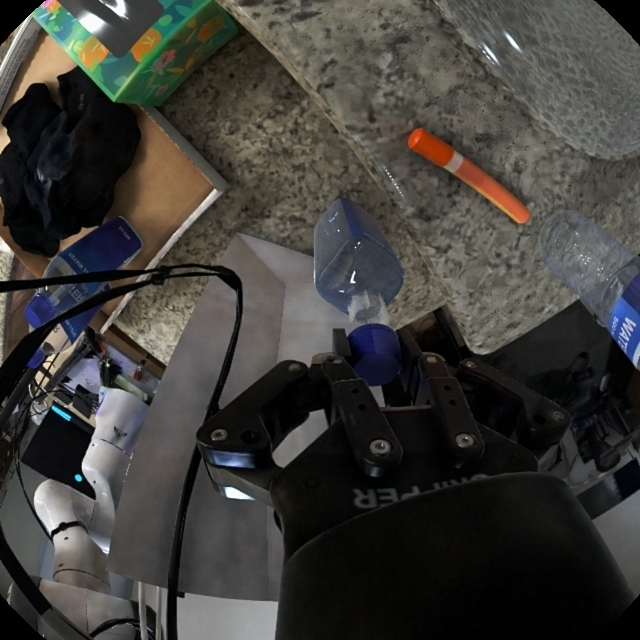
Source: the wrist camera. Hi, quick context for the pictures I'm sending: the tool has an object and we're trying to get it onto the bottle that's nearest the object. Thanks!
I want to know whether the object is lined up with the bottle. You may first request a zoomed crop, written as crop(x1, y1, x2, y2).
crop(310, 250, 450, 390)
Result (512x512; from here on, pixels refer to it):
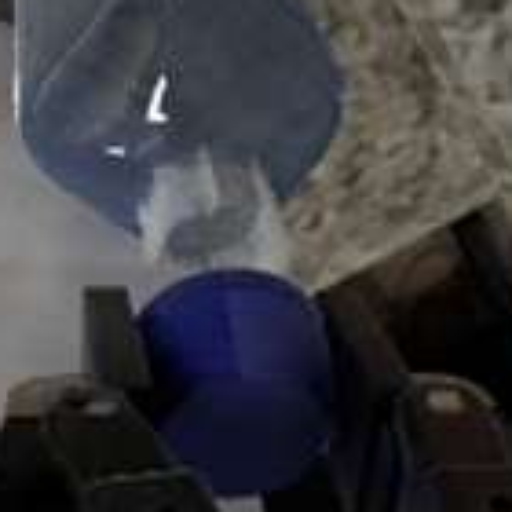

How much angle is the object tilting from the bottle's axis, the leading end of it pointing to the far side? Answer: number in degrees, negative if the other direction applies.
3

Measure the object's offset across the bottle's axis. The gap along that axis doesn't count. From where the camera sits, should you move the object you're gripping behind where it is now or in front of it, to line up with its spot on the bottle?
Behind

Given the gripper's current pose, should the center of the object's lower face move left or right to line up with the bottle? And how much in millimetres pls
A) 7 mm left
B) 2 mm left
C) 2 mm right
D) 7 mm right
C

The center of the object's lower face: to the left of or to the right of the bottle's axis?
Left
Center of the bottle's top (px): [220, 257]
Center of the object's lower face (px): [224, 343]
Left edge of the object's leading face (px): [126, 363]
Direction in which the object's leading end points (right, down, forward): [0.01, -0.60, 0.80]
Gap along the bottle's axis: 26 mm
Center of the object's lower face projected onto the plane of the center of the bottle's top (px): [203, 240]
